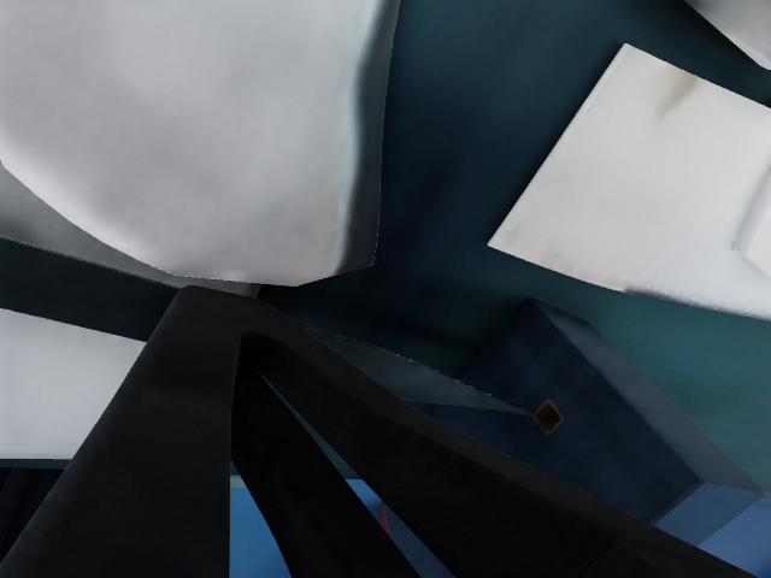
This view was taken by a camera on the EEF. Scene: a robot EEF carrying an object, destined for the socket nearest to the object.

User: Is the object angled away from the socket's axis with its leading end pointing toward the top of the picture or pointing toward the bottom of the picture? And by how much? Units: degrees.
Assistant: down, 1.0°
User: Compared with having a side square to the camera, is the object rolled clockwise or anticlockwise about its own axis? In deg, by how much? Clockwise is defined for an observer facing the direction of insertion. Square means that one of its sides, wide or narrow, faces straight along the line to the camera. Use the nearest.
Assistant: clockwise, 10.5°
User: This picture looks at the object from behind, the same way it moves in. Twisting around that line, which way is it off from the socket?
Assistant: Counterclockwise.
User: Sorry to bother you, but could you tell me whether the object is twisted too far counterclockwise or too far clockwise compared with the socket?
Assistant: Counterclockwise
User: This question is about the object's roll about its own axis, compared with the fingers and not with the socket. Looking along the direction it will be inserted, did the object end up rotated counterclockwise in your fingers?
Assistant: Yes
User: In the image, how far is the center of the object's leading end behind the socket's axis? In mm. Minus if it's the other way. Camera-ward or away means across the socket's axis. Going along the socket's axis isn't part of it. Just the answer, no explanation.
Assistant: 4.5
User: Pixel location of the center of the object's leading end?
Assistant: (527, 411)
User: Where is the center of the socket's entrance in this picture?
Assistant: (547, 417)
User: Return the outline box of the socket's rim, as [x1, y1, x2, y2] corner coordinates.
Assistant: [535, 401, 561, 433]
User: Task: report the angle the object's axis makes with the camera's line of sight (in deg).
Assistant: 40.4°
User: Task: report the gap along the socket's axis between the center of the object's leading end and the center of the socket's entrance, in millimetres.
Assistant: 2.1 mm
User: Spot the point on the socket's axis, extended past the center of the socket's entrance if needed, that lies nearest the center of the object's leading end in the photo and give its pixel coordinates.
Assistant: (542, 415)
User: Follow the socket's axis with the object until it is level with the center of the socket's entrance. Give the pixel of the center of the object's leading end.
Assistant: (533, 412)
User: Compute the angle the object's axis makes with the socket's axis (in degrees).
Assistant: 1.0°
